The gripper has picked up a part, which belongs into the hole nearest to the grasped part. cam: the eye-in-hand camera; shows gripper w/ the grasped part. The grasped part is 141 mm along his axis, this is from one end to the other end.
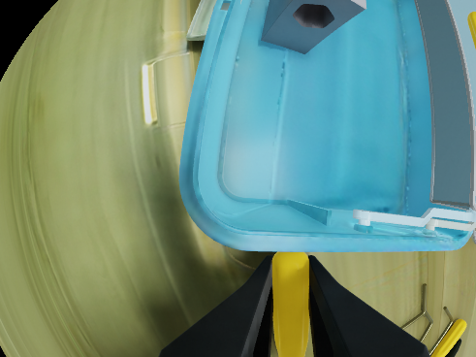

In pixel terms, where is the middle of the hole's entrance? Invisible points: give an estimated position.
(313, 16)

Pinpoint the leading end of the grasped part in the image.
(290, 249)

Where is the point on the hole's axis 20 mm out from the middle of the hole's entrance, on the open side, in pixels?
(311, 40)

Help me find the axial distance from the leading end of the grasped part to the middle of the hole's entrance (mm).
129 mm

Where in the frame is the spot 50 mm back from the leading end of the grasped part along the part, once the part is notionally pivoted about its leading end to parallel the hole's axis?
(284, 340)

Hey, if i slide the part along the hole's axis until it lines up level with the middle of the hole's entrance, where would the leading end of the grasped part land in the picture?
(310, 15)

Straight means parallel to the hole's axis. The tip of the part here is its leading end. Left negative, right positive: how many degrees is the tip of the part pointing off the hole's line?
-4°

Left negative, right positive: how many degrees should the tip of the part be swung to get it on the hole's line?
4°

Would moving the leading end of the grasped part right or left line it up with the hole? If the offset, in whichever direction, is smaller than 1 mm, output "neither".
right

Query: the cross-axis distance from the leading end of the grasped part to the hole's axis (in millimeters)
2 mm
